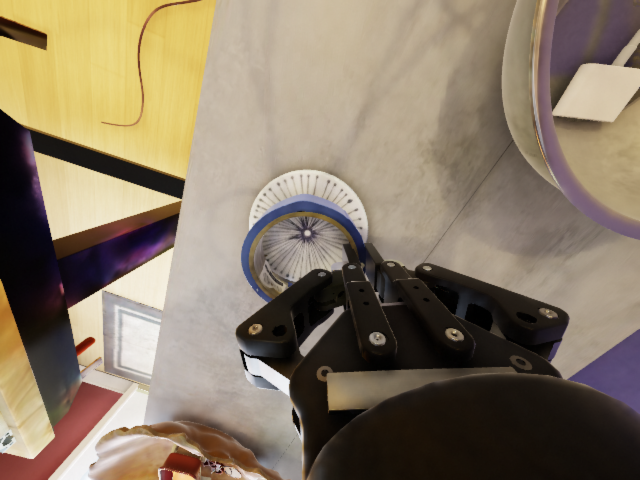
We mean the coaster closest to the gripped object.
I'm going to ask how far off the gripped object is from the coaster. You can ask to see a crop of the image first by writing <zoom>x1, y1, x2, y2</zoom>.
<zoom>160, 90, 430, 360</zoom>
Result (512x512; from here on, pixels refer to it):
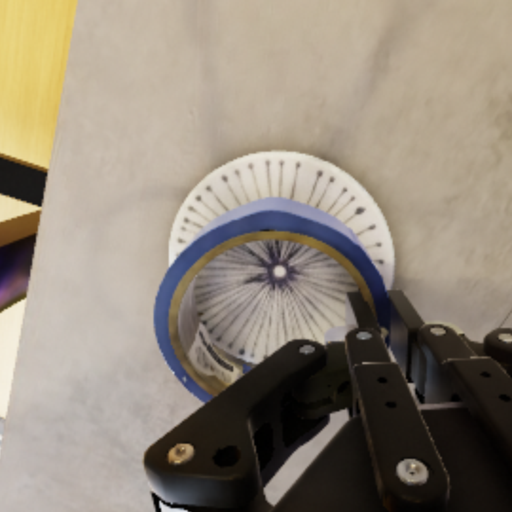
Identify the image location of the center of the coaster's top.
(279, 272)
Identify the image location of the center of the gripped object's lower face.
(276, 302)
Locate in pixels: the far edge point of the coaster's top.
(249, 363)
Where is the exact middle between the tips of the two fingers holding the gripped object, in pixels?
(373, 312)
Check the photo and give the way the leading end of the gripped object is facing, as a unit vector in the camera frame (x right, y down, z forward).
[-0.03, -0.39, 0.92]
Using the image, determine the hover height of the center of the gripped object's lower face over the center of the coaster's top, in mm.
5
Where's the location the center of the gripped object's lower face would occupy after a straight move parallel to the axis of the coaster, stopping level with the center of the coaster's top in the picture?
(278, 297)
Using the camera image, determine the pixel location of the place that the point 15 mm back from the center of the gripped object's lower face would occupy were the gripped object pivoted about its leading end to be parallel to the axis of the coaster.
(272, 316)
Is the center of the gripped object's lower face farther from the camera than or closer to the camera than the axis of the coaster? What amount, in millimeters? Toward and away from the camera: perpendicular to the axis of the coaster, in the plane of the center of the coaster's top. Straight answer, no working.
12 mm farther
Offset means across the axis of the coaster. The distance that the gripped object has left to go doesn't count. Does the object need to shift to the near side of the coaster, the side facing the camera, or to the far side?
near
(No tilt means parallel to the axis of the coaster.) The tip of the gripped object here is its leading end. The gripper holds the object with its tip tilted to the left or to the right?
The tip is tilted to the left.
